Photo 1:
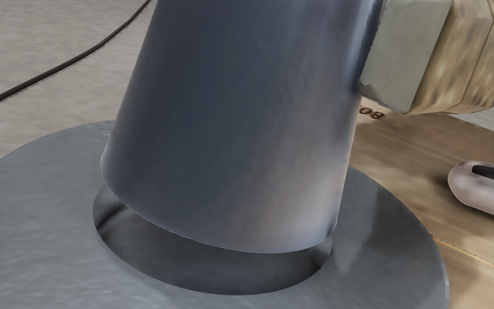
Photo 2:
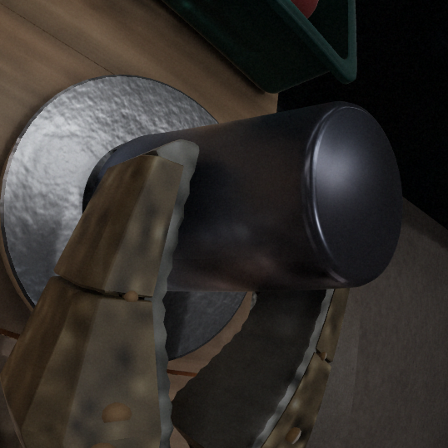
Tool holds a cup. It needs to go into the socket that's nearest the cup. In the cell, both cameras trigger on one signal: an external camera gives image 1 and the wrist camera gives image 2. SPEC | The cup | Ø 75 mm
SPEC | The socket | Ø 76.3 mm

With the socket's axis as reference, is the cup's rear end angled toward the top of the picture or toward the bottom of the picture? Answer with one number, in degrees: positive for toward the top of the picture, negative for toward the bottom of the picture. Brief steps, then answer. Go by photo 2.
Leading end at x=167, y=212
50 mm back along its center line: x=235, y=206
If it were straight, that would be at x=242, y=194
The difference has a component of 10.6 px toward the bottom of the picture
At about 2.74 px/mm, that's 10.6 / 2.74 = 3.9 mm
Its rear end leans asin(3.9 / 50) = 4° that way, so its leading end points toward the top of the picture
So: -4
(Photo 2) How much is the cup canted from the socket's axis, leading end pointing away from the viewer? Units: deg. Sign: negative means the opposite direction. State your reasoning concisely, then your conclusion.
Leading end at x=167, y=212
50 mm back along its center line: x=235, y=206
If it were straight, that would be at x=242, y=194
The difference has a component of 9.1 px toward the viewer
At about 1.95 px/mm, that's 9.1 / 1.95 = 4.7 mm
Its rear end leans asin(4.7 / 50) = 5° that way, so its leading end points away from the viewer
So: 5
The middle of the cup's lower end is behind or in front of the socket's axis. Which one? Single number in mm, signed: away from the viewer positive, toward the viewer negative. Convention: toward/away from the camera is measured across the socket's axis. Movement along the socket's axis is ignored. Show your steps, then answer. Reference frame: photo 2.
Photo 2: leading end at x=167, y=212, socket at x=155, y=214
Photo 1: leading end at x=221, y=184, socket at x=215, y=214
Let g be the gap along the axis, d the offset away from photo 2's camera, and s the offset downward in photo 2
s ≈ 0.2 mm
In photo 2 it looks 5.6 mm out along the axis: 0.53 g + 0.85 d = 5.6
In photo 1 it looks 9.3 mm out along the axis: 0.84 g - 0.02 d + 0.54 s = 9.3
Solving: g = 10.9 mm, d = -0.2 mm
So: -0.2
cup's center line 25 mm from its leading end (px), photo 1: x=242, y=111
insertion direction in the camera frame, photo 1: [-0.17, 0.88, 0.44]
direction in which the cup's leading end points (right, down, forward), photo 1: [-0.26, 0.89, 0.36]
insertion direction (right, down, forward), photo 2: [-0.65, 0.30, 0.70]
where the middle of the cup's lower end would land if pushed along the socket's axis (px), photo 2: x=154, y=214
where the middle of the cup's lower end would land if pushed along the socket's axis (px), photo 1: x=215, y=214
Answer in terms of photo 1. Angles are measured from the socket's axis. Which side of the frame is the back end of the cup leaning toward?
Right
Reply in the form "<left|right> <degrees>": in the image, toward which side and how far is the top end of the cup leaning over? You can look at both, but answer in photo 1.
right 5
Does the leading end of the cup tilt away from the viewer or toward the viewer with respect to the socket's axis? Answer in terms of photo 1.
toward
